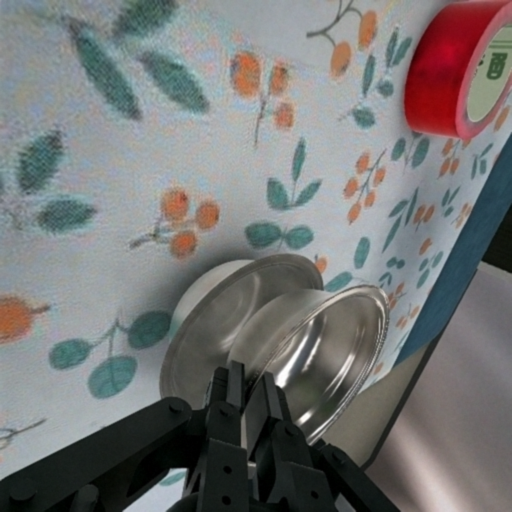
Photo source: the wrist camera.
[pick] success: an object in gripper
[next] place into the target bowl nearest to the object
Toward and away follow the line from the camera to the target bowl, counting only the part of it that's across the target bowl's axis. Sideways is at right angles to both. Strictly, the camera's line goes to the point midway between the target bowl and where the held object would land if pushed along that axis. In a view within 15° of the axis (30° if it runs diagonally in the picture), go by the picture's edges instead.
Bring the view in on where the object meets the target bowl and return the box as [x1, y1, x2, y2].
[130, 200, 410, 480]
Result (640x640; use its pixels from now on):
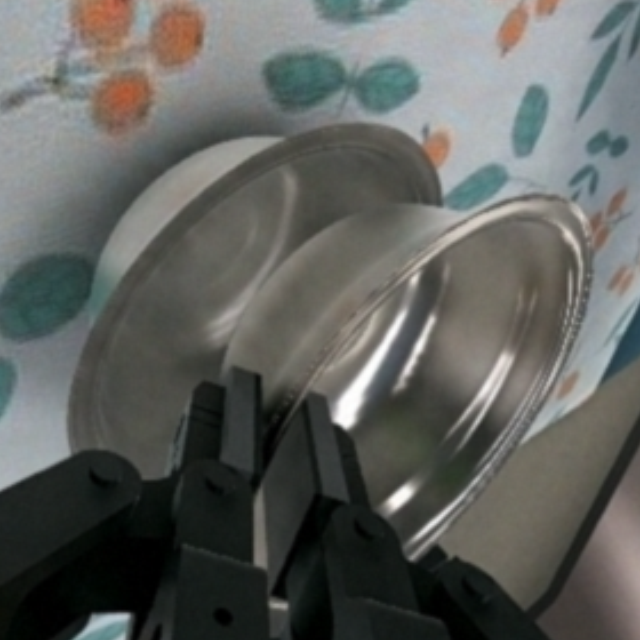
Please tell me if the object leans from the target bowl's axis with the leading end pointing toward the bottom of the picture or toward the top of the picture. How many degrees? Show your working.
Leading end at [324, 320]
30 mm back along its center line: [395, 385]
If it were straight, that would be at [394, 388]
The difference has a component of 2.4 px toward the top of the picture
At about 3.71 px/mm, that's 2.4 / 3.71 = 0.6 mm
Its rear end leans asin(0.6 / 30) = 1° that way, so its leading end points toward the bottom of the picture
So: 1° down
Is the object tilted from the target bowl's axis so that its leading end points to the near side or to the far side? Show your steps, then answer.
Leading end at [324, 320]
30 mm back along its center line: [395, 385]
If it were straight, that would be at [394, 388]
The difference has a component of 1.5 px to the near side
At about 1.52 px/mm, that's 1.5 / 1.52 = 1.0 mm
Its rear end leans asin(1.0 / 30) = 2° that way, so its leading end points to the far side
So: Far side
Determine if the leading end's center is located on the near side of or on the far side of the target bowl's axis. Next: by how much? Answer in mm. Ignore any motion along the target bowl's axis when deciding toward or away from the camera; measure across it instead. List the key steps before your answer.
Leading end at [324, 320], target bowl at [284, 325]
Gap along the axis ≈ 4.7 mm
Pushed straight in, it lands at [314, 311]
Its miss has a component of 12.7 px to the far side
Scale that way ≈ 1.76 px/mm
Offset = 12.7 / 1.76 = 7.2 mm
So: 7.2 mm to the far side
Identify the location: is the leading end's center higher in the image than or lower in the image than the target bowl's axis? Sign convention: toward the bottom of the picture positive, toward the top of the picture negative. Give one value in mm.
-9.3
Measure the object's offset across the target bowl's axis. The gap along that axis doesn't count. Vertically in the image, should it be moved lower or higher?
Lower
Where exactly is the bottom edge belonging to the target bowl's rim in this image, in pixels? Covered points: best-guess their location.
[136, 484]
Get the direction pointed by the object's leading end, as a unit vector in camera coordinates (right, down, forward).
[-0.61, -0.41, 0.68]
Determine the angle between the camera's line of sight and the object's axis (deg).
58
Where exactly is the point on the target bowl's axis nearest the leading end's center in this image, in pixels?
[293, 335]
